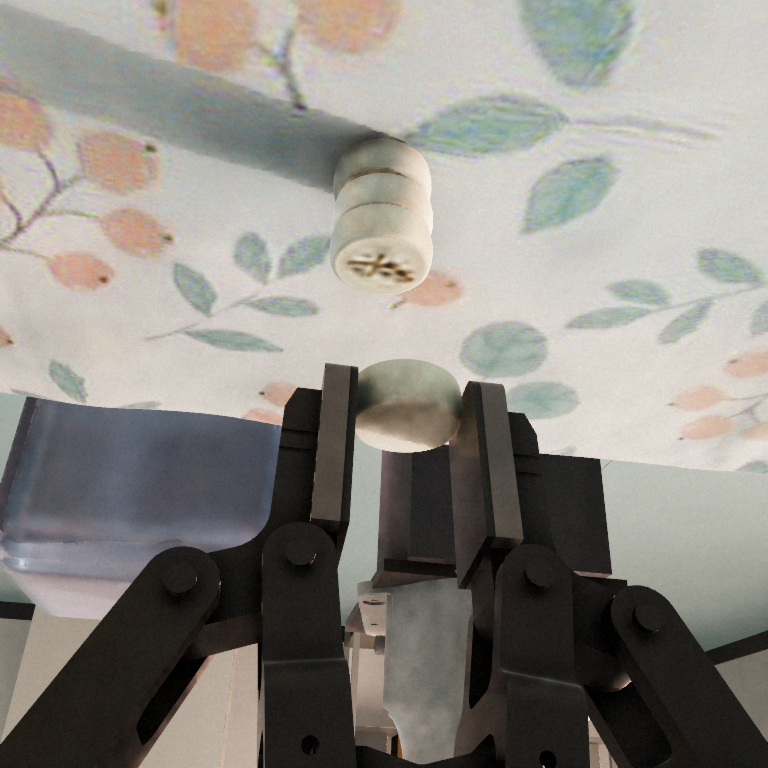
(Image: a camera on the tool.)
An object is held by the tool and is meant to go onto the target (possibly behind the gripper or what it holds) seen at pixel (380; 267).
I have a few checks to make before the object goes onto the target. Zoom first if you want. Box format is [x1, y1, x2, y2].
[280, 190, 620, 530]
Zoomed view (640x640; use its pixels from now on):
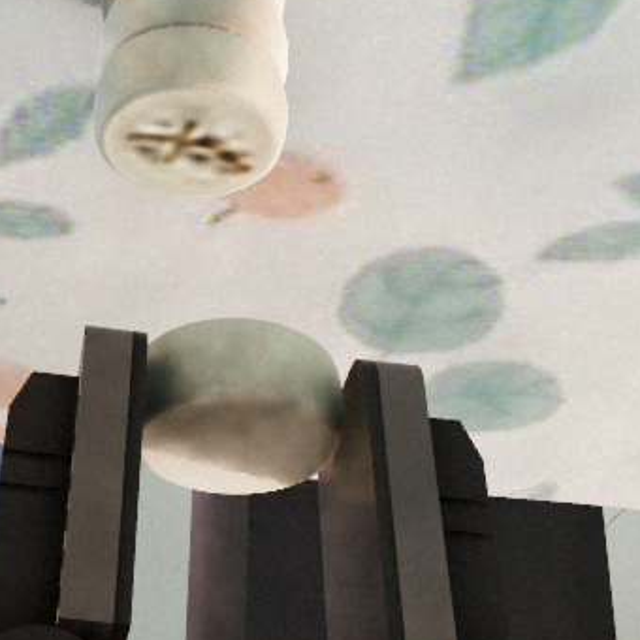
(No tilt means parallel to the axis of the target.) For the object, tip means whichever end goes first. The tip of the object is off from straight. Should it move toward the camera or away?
toward
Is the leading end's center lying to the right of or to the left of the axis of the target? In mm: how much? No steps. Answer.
right, 6.7 mm
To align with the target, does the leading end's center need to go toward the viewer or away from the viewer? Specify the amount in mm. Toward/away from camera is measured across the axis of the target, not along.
toward, 0.2 mm
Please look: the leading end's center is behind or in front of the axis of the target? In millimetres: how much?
behind, 0.2 mm
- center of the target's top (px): (188, 146)
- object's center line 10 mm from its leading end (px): (234, 447)
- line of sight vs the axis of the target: 52°
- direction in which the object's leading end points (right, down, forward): [0.03, -0.83, 0.55]
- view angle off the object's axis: 57°
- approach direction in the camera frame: [0.04, -0.87, 0.49]
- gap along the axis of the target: 32.3 mm
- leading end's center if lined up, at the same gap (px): (177, 369)
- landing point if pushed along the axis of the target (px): (241, 149)
